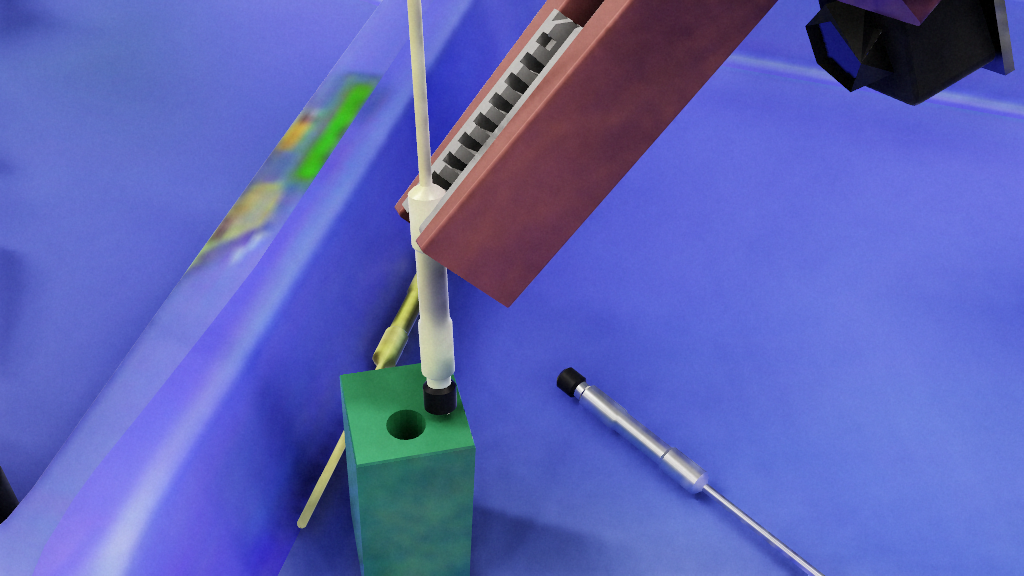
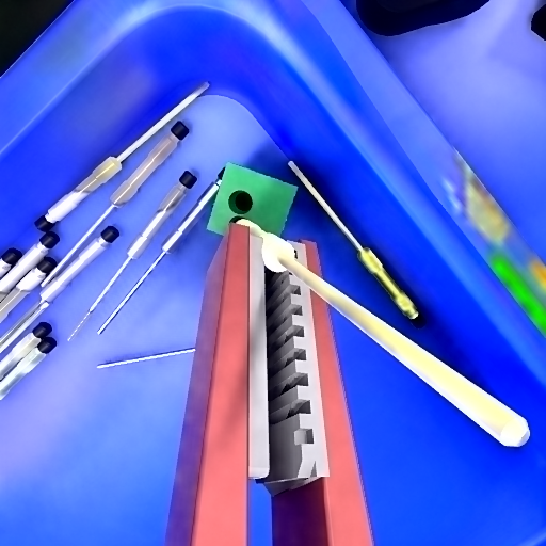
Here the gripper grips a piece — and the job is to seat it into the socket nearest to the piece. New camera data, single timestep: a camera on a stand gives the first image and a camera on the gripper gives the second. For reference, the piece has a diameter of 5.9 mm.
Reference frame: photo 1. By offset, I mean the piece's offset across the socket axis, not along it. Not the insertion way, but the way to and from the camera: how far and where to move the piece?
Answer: 2.6 mm closer to the camera

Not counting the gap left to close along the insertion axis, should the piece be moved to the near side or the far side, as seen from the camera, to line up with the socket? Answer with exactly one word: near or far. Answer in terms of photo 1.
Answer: near

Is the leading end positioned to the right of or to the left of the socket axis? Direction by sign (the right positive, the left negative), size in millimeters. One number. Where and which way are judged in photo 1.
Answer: 6.2

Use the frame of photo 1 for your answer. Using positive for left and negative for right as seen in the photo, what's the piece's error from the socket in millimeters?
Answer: -6.2 mm

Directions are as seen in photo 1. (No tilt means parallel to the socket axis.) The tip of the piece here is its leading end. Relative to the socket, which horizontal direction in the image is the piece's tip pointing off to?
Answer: Right

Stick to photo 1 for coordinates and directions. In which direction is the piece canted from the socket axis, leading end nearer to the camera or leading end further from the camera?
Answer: Nearer

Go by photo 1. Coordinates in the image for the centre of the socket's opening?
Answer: [406, 424]

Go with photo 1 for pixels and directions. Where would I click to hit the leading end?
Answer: [440, 408]

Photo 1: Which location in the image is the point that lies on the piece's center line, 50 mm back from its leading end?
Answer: [423, 142]

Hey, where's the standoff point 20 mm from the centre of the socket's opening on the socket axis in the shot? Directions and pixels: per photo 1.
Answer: [404, 344]

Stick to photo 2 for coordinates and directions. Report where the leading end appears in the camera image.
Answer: [238, 225]

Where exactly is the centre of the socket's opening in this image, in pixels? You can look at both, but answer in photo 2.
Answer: [240, 202]

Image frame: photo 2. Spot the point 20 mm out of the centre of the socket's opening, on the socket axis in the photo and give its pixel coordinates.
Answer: [236, 203]

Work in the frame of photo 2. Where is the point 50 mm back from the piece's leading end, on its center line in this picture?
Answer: [294, 268]

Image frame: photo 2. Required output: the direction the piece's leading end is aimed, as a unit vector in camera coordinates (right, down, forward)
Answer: [-0.28, -0.26, 0.92]

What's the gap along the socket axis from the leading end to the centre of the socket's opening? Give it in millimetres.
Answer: 1.1 mm

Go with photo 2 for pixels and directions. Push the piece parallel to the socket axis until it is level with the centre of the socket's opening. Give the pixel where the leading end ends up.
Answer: [238, 225]

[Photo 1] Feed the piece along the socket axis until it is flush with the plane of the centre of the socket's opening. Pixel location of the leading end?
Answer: [440, 412]
